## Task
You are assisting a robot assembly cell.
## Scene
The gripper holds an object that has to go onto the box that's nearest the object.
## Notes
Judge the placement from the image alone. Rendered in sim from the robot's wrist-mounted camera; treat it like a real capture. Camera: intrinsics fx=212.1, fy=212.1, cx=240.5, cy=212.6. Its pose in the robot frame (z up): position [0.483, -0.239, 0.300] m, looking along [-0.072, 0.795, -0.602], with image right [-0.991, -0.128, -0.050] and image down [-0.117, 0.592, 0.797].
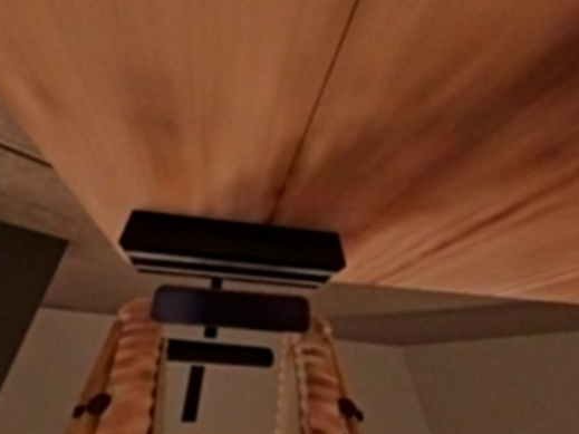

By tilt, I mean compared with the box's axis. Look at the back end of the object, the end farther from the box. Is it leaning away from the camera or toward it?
Away

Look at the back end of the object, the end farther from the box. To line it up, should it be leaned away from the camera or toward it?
Toward it

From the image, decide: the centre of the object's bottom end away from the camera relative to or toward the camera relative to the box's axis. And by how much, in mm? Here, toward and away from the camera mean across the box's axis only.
Unclear from this view: probably between 33.0 mm toward and 23.0 mm toward. A closer look or another angle would help.

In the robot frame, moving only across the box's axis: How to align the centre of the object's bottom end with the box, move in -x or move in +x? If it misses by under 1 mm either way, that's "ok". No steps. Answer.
-x

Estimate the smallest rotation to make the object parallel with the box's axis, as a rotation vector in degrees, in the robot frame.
[15, 0, 0]

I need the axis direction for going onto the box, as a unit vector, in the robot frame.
[0.00, 0.00, -1.00]

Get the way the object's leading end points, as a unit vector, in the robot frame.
[0.01, -0.27, -0.96]

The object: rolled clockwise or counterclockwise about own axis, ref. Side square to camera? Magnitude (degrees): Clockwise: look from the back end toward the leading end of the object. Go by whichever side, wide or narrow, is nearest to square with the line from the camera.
clockwise, 5°

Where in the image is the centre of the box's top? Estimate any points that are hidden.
(233, 270)

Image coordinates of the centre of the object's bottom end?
(231, 290)

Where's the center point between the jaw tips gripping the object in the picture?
(230, 302)

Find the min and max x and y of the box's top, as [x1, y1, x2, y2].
[116, 243, 347, 289]

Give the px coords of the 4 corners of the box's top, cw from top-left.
(116, 243), (347, 267), (317, 289), (137, 273)

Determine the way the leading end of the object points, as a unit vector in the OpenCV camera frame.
[0.07, -0.93, 0.37]

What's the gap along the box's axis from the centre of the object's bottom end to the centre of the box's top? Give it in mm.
25.5 mm

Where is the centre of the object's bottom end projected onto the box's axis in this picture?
(230, 303)

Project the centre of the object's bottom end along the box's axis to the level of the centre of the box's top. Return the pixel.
(234, 253)
